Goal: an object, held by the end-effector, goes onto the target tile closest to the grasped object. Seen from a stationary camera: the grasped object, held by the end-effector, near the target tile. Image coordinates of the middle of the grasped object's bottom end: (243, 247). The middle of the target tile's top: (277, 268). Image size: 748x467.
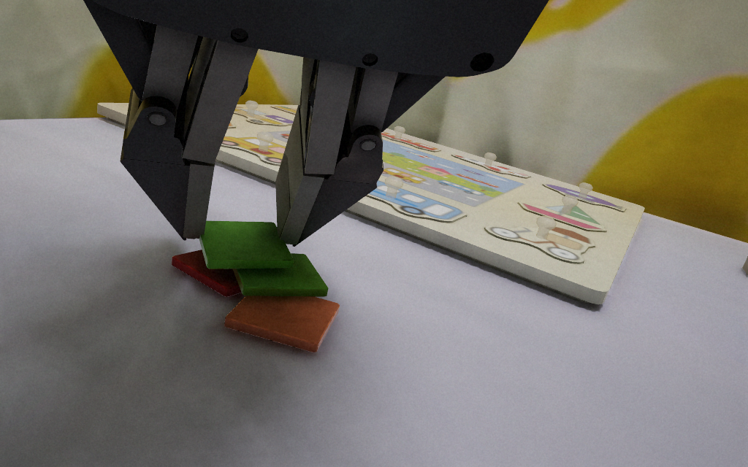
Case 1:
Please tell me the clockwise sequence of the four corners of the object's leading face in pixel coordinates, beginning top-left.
(195, 228), (273, 229), (293, 268), (207, 269)

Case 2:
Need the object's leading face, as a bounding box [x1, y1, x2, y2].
[195, 228, 293, 269]

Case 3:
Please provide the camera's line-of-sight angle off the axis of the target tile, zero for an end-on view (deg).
65.9

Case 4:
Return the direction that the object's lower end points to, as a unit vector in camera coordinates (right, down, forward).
[-0.21, 0.88, 0.42]

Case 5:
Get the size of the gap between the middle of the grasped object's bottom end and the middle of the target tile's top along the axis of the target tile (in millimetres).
2.6

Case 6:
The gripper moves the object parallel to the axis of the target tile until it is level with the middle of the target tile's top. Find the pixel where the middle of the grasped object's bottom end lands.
(242, 255)

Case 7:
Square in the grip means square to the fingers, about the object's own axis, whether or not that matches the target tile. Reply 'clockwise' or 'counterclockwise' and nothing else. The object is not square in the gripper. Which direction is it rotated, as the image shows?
counterclockwise

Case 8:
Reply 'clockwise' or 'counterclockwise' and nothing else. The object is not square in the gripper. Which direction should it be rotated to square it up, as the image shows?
clockwise

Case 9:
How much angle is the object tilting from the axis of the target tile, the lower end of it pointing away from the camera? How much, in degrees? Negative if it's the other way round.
+6.1

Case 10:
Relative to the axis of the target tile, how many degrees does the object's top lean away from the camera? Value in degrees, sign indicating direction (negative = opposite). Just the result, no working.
-6.1

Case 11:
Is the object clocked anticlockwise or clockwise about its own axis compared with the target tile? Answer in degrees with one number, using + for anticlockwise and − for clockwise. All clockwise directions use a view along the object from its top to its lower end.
+1.3

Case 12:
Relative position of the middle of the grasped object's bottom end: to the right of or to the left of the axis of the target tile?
left

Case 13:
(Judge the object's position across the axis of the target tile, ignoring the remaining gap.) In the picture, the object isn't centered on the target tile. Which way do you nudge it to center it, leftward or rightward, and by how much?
Rightward, 11.5 mm

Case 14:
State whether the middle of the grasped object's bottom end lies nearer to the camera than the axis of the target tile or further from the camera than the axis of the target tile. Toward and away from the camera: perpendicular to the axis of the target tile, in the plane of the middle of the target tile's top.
further

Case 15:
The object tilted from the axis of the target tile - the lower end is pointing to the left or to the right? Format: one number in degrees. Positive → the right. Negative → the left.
+0.6
